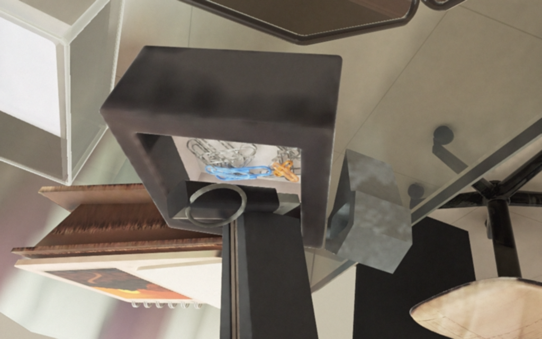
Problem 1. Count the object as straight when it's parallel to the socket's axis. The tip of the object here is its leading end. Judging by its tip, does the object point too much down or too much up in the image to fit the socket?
up

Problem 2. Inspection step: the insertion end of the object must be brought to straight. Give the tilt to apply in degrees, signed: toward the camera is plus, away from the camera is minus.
32.2°

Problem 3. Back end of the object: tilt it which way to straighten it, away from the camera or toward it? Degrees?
Away from the camera, 32.2°

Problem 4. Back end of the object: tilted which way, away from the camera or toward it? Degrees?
Toward the camera, 32.2°

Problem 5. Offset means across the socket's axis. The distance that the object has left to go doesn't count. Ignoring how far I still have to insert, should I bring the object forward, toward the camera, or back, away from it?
I should bring it back.

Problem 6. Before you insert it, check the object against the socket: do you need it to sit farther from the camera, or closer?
Farther
